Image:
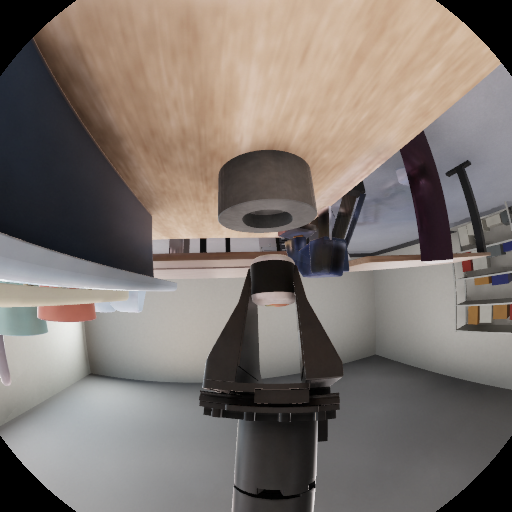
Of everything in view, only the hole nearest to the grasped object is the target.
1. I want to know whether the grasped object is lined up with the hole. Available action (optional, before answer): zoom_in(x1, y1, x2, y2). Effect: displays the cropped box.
zoom_in(180, 160, 360, 340)
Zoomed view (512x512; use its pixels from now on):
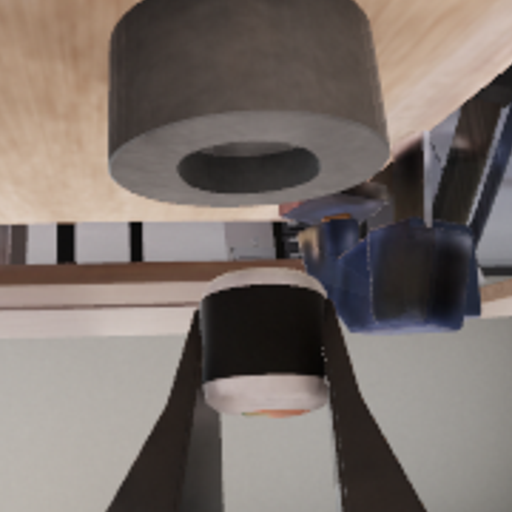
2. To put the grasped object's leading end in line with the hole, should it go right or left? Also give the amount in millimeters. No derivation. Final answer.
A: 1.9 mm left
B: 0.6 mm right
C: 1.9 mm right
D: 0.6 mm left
A
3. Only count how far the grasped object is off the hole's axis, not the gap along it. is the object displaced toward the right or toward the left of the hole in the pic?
toward the right
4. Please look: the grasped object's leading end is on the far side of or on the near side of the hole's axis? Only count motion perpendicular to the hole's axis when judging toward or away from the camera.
Far side
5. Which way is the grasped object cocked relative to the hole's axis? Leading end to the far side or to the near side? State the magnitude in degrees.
10° to the far side
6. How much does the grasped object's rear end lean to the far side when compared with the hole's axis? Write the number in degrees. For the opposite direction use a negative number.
-10
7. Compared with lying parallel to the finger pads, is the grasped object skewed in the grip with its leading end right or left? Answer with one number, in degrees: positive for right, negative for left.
0
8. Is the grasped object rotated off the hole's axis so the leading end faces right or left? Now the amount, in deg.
1° right
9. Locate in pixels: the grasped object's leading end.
(264, 281)
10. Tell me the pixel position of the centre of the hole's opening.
(249, 170)
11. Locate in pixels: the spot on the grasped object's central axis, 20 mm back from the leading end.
(267, 356)
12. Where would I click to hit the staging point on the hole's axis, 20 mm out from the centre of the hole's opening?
(254, 247)
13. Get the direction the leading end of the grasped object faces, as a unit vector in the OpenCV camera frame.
[-0.02, -0.94, 0.33]
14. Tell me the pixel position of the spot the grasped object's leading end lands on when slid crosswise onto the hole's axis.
(256, 275)
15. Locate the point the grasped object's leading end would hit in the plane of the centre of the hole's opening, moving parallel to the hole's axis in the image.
(258, 183)
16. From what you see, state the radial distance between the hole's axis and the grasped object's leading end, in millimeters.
11.8
